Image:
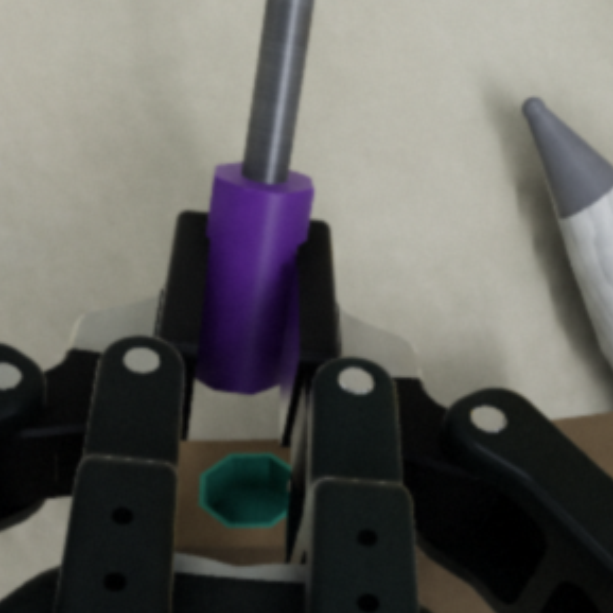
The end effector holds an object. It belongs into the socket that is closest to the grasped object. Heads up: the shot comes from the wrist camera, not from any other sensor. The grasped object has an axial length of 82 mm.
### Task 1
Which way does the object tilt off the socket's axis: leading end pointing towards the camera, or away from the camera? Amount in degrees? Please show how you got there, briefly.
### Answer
If it were straight, the object would be seen about 48° from end-on
It's seen about 62° from end-on
Its tail end leans 62 - 48 = 14° away from the camera, so its leading end points towards the camera
=> Towards, 14°

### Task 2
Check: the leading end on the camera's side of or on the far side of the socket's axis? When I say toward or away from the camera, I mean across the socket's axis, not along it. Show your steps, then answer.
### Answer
Leading end at (233, 371), socket at (250, 489)
Gap along the axis ≈ 30.4 mm
Pushed straight in, it lands at (240, 479)
Its miss has a component of 10.5 px away from the camera
Scale that way ≈ 3.63 px/mm
Offset = 10.5 / 3.63 = 2.9 mm
=> Far side

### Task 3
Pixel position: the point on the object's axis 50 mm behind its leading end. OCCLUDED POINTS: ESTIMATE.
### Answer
(274, 107)

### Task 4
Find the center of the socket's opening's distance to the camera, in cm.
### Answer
19.4 cm

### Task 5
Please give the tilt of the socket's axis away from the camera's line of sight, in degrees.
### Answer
41°
